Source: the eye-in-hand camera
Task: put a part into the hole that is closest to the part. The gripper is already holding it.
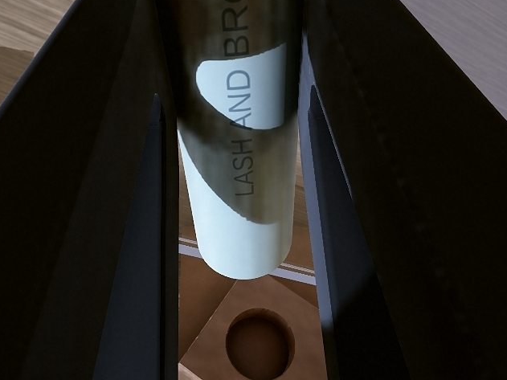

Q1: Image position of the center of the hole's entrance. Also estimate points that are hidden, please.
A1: (260,343)
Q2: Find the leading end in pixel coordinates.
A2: (244,237)
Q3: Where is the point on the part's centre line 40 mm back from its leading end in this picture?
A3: (233,56)
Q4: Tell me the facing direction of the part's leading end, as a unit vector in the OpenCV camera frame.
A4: [0.04, 0.65, 0.76]
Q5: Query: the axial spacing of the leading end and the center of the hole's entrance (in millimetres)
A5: 78.7 mm
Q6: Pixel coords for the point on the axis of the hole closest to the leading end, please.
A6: (326,237)
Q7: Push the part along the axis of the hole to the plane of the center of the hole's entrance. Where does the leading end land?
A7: (212,344)
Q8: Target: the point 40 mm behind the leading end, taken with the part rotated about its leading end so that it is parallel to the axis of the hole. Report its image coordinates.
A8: (288,88)
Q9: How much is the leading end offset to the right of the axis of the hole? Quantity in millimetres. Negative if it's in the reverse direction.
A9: -14.4
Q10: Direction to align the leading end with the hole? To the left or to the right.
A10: Right
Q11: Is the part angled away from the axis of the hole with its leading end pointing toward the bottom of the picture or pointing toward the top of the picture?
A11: Down
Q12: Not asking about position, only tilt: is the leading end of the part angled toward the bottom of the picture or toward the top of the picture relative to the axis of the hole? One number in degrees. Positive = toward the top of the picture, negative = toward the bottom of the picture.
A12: -7
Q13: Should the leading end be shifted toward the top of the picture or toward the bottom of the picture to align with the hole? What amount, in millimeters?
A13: Up, 0.7 mm
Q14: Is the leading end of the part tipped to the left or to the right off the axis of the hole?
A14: Right
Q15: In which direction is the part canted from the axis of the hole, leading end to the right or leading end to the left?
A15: Right
